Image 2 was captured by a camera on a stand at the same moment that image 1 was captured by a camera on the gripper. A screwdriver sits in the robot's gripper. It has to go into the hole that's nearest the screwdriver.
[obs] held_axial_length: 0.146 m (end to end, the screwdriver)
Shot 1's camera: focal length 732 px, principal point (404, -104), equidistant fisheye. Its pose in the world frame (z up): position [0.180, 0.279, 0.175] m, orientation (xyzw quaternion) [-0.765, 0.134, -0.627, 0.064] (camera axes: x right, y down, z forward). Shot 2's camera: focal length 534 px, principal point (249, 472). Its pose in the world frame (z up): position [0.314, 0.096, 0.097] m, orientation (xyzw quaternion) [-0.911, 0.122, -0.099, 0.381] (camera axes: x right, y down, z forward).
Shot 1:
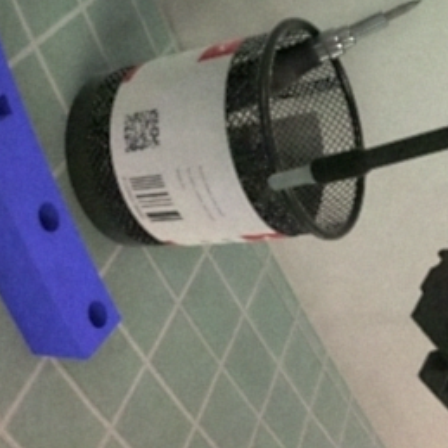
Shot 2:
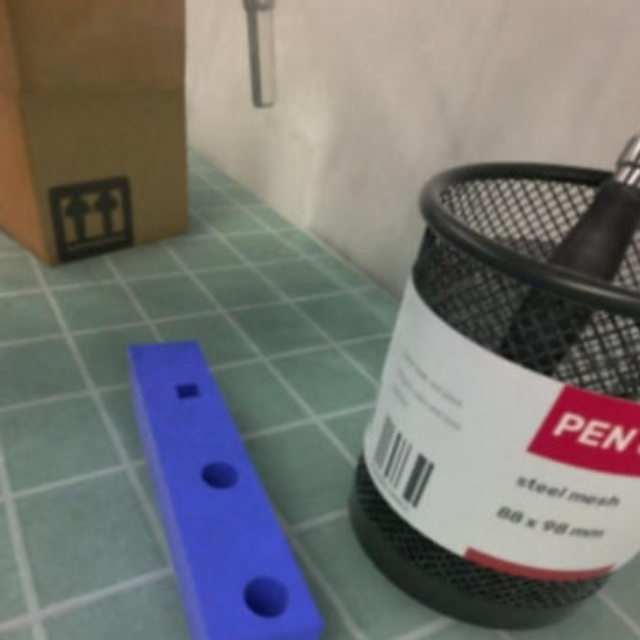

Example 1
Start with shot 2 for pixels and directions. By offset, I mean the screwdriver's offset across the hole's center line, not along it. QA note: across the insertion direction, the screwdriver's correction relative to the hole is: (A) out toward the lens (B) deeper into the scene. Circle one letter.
A
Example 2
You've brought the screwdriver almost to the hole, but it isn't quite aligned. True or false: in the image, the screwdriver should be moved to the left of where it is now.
True
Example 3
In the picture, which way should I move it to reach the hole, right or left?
left
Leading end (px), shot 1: (271, 183)
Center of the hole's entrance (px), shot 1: (49, 217)
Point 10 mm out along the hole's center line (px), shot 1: (70, 216)
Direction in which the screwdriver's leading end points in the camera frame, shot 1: [-0.86, 0.39, 0.33]
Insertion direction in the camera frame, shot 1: [-0.94, 0.27, 0.21]
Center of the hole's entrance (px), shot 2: (220, 475)
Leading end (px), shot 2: (264, 107)
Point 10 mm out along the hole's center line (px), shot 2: (222, 447)
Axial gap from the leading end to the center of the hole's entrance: 0.0849 m
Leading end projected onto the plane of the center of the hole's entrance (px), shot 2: (232, 466)
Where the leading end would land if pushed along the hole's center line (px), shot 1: (52, 205)
